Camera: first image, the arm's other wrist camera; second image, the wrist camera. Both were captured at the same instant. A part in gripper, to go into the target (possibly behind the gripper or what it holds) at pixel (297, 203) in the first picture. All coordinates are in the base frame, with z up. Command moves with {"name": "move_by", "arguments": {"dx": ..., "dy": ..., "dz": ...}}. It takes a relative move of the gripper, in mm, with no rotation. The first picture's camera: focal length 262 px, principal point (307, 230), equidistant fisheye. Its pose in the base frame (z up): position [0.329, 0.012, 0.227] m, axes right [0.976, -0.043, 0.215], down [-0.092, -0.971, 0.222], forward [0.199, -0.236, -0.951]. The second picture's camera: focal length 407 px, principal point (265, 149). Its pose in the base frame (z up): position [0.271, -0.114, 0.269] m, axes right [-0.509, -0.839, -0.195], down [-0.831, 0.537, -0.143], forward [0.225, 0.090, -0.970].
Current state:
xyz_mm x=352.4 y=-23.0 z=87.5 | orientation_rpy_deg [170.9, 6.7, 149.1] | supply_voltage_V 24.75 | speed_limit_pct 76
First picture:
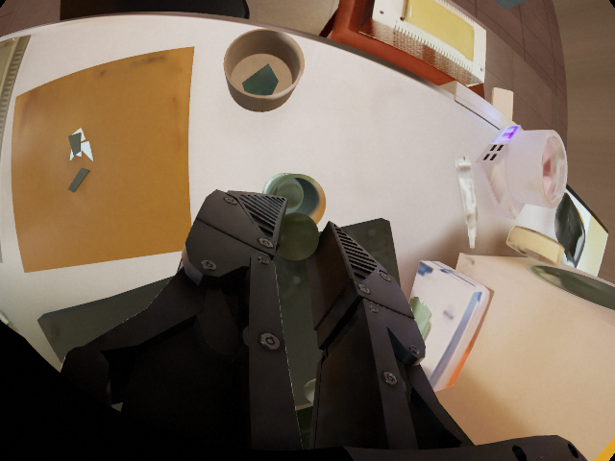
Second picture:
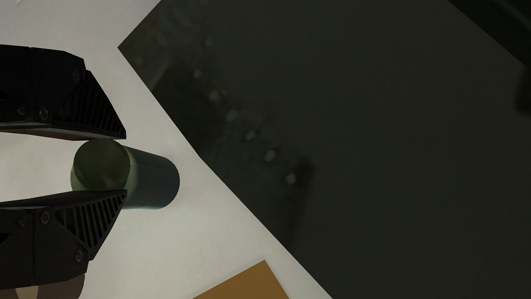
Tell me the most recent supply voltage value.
24.75 V

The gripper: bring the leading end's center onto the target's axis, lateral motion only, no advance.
{"name": "move_by", "arguments": {"dx": 4.9, "dy": 14.8, "dz": 0.0}}

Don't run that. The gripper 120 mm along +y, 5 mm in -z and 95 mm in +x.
{"name": "move_by", "arguments": {"dx": 95.0, "dy": 120.0, "dz": -5.0}}
